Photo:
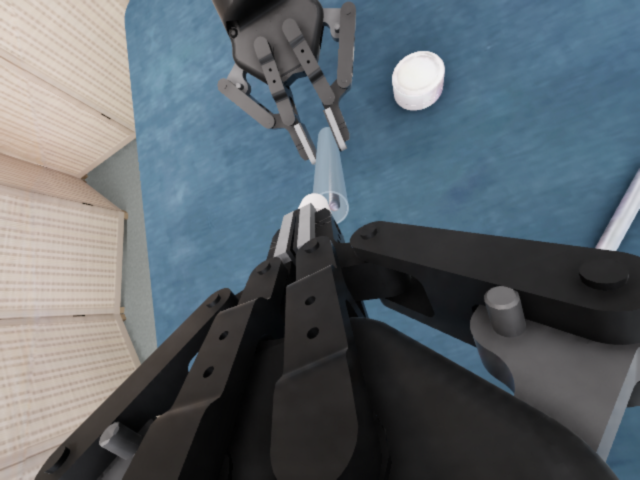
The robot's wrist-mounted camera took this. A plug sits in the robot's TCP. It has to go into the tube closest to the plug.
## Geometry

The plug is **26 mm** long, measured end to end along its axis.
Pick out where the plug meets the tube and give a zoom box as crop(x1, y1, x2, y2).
crop(240, 160, 360, 280)
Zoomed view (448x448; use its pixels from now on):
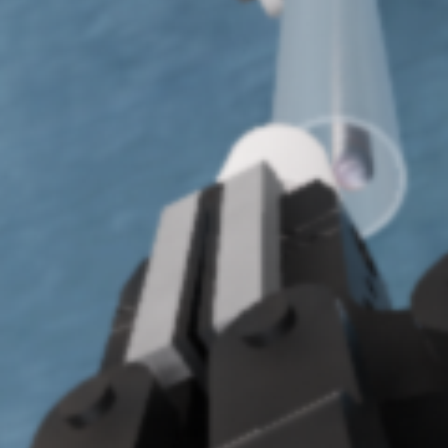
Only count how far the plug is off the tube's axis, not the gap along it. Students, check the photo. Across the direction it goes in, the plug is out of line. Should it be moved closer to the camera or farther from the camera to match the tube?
Farther
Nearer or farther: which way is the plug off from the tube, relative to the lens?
Nearer
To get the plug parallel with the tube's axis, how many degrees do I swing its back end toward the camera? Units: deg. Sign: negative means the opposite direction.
-1
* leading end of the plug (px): (278, 172)
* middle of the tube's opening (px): (336, 182)
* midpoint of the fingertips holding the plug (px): (256, 270)
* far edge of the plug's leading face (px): (278, 219)
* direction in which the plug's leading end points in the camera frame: [0.01, -0.49, 0.87]
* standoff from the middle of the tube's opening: 1.7 mm
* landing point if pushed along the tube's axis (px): (279, 167)
